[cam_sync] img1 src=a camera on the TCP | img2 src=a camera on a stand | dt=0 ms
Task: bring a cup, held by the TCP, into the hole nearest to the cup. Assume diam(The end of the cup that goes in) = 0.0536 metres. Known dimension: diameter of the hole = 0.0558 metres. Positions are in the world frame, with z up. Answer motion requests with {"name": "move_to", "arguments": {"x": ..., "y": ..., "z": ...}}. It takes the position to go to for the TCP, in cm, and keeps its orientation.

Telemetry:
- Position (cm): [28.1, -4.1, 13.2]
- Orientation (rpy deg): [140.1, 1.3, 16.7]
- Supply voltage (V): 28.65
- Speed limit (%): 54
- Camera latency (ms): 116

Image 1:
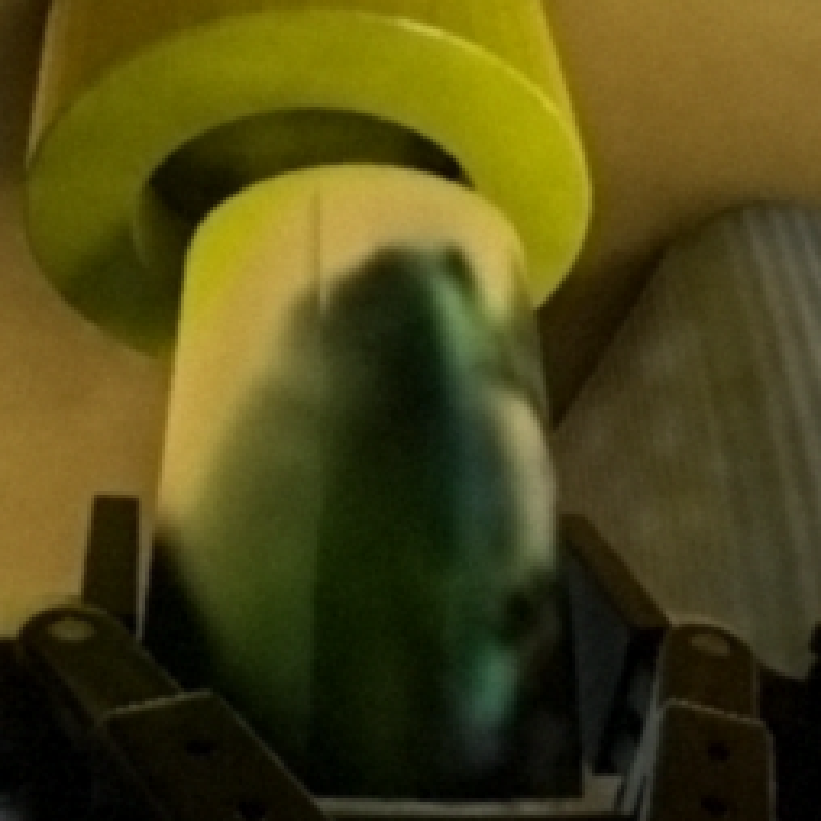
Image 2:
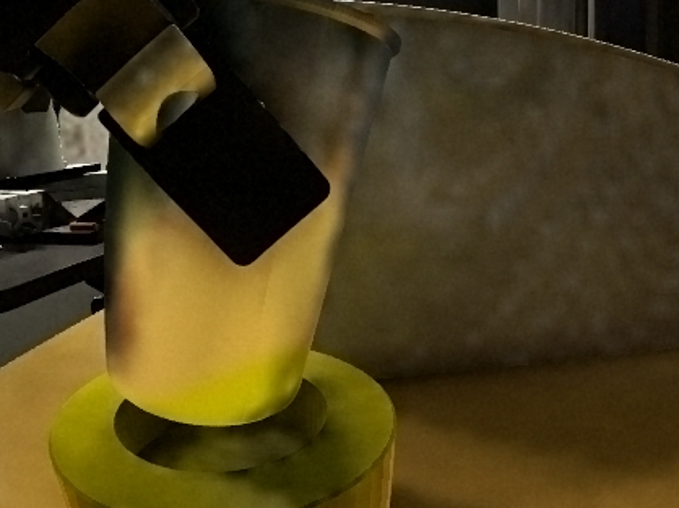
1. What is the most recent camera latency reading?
116 ms
